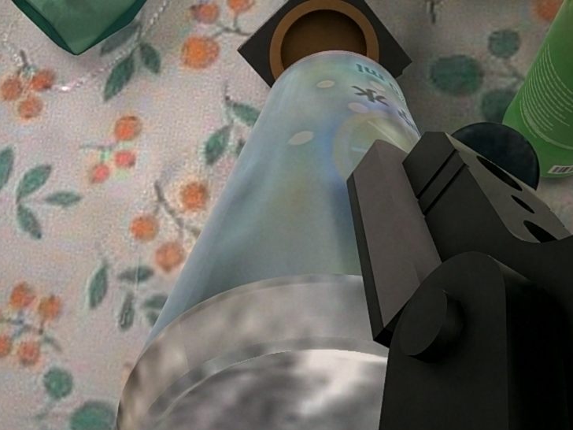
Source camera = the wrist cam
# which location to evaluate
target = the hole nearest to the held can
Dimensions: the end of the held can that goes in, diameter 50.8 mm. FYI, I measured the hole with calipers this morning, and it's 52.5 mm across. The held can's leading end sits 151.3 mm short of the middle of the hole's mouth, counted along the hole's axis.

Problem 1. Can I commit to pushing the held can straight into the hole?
Not yet. Tilt the held can's back end 2.5 deg right, pivoting on its leading end. Then guide it straight in.
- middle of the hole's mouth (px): (324, 56)
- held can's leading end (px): (334, 124)
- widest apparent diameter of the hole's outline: 92 px
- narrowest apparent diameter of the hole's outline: 89 px
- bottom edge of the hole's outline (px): (323, 101)
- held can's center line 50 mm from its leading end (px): (333, 179)
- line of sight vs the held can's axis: 17.1 deg
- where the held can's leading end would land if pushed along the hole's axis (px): (325, 55)
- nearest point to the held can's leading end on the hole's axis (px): (333, 126)
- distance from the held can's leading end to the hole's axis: 0.7 mm
